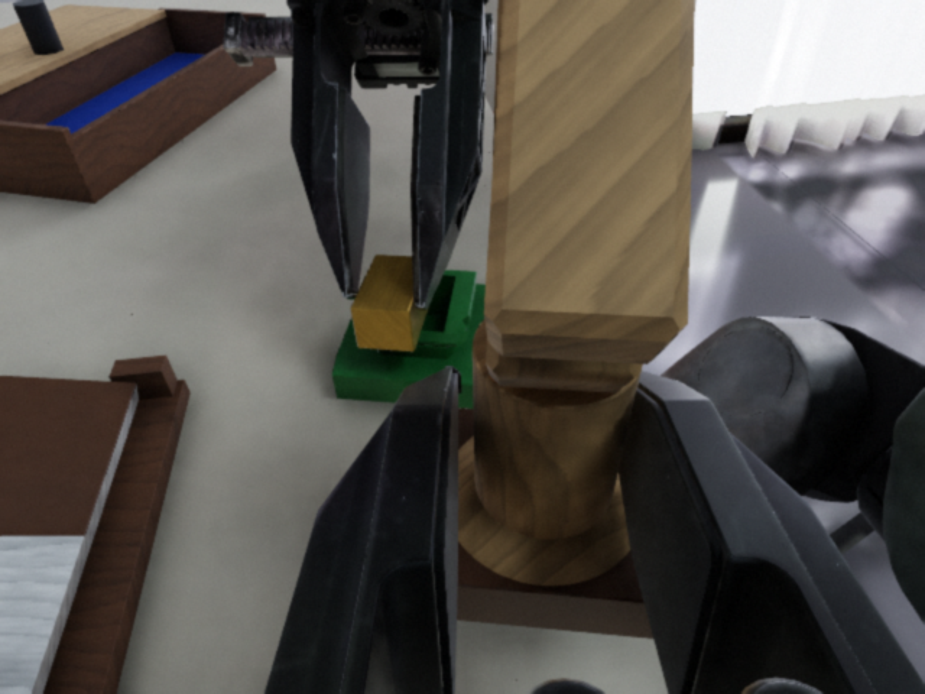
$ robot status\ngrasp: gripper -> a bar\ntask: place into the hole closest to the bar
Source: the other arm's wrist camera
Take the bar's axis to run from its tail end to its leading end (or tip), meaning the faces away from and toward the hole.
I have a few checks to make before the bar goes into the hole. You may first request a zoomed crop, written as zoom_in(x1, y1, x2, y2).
zoom_in(280, 250, 510, 480)
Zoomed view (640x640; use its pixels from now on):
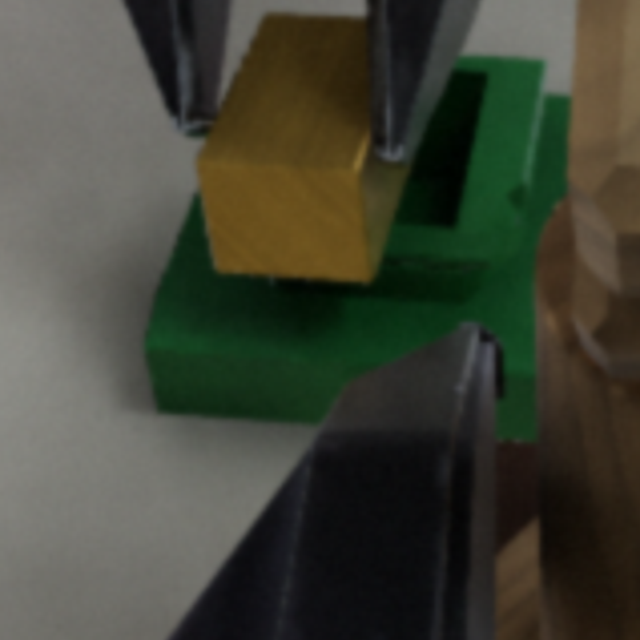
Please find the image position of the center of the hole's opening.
[392, 141]
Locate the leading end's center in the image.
[323, 199]
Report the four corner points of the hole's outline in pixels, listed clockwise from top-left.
[336, 62], [490, 71], [456, 229], [285, 218]
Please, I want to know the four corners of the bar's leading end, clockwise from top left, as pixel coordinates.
[279, 120], [424, 128], [374, 288], [213, 277]
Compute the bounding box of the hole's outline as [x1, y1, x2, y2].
[285, 62, 490, 229]
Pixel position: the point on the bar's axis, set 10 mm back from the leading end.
[312, 119]
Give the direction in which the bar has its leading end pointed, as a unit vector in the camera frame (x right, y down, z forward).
[0.04, 0.76, 0.65]
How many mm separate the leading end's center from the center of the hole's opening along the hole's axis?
2 mm
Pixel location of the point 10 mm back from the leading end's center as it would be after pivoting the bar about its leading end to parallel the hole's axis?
[315, 120]
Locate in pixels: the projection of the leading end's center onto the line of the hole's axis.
[391, 127]
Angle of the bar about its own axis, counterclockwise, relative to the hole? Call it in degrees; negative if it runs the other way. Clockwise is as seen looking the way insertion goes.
-2
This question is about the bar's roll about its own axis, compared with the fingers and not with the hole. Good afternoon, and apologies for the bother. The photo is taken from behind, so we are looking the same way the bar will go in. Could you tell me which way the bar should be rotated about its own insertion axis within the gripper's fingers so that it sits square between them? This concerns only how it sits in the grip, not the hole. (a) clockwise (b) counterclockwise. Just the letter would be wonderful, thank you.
b
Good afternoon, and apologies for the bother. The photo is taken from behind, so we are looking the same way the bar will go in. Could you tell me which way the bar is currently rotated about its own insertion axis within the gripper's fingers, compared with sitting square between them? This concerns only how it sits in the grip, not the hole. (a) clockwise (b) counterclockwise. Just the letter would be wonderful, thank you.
a
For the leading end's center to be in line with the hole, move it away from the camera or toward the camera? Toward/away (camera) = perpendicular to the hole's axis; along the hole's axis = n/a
away
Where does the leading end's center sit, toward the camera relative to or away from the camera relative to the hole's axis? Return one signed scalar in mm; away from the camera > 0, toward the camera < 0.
-11
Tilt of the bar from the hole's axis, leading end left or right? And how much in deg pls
1° right
